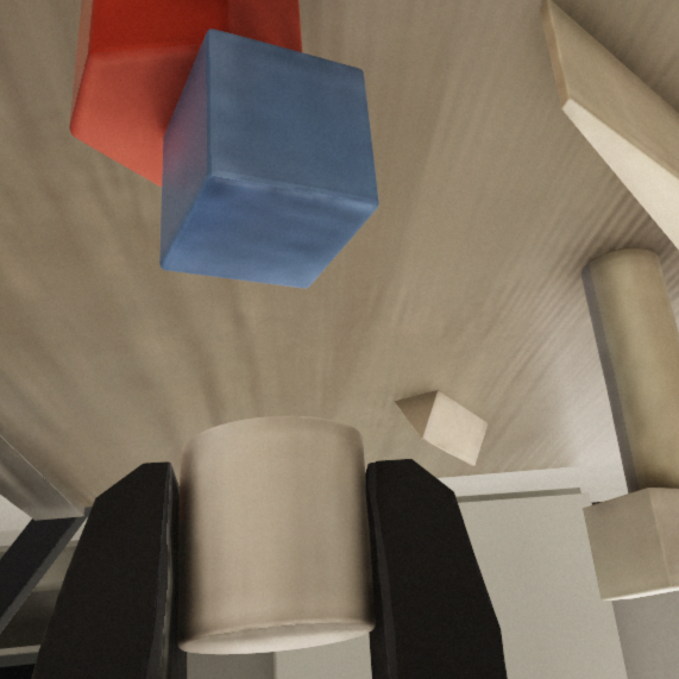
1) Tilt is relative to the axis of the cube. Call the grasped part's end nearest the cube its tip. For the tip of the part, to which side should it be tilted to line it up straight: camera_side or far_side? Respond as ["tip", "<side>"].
["tip", "camera_side"]
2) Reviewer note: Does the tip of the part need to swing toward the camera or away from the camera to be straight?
The tip needs to swing 2.8° toward the camera.
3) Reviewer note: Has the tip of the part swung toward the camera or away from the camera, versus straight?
The tip has swung 2.8° away from the camera.
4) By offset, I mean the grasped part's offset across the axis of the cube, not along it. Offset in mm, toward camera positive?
-13.0 mm
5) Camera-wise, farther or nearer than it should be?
Farther
